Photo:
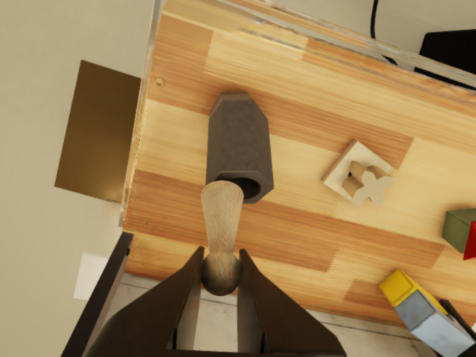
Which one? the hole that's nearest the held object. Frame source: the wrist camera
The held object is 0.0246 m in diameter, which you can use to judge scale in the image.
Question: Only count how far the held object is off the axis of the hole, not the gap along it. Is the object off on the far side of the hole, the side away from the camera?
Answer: No

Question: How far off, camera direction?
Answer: 3.4 mm too close to the camera.

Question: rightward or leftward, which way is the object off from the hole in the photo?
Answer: leftward

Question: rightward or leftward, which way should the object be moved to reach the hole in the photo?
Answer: rightward

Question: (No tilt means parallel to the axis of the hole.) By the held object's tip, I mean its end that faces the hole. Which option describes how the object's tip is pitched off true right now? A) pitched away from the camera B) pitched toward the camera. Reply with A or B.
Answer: A
